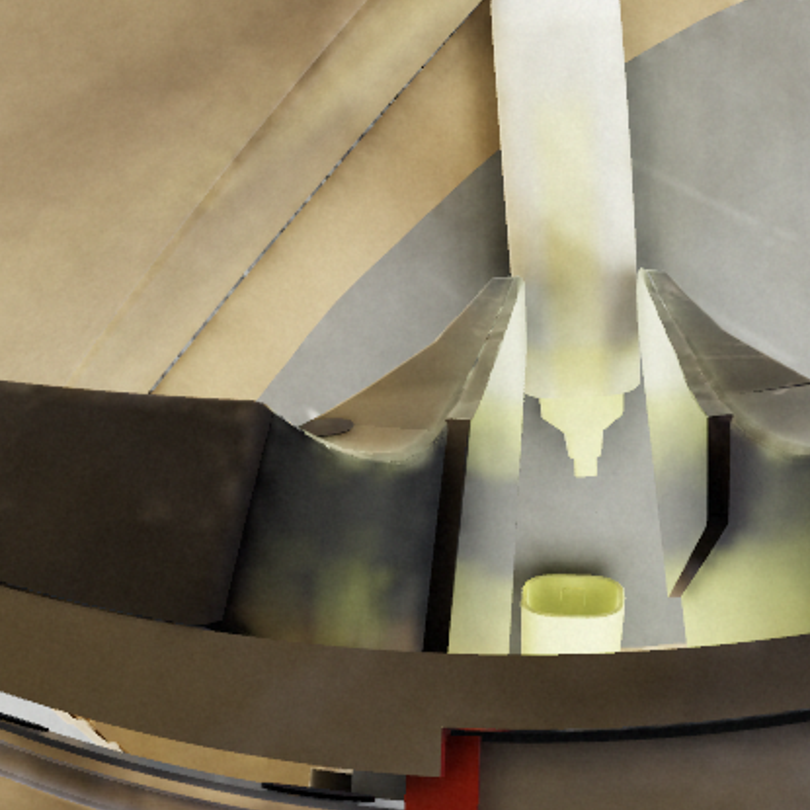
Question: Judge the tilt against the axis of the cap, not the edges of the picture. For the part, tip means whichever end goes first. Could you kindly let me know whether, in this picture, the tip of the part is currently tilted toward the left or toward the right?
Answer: The tip is tilted toward the right.
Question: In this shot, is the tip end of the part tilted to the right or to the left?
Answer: It's tilted to the right.
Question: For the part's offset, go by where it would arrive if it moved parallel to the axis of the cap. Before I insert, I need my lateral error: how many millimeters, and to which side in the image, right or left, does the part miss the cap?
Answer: 2 mm, right
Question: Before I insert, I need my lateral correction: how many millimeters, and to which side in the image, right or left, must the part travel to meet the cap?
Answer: 2 mm, left
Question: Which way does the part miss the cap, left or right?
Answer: right
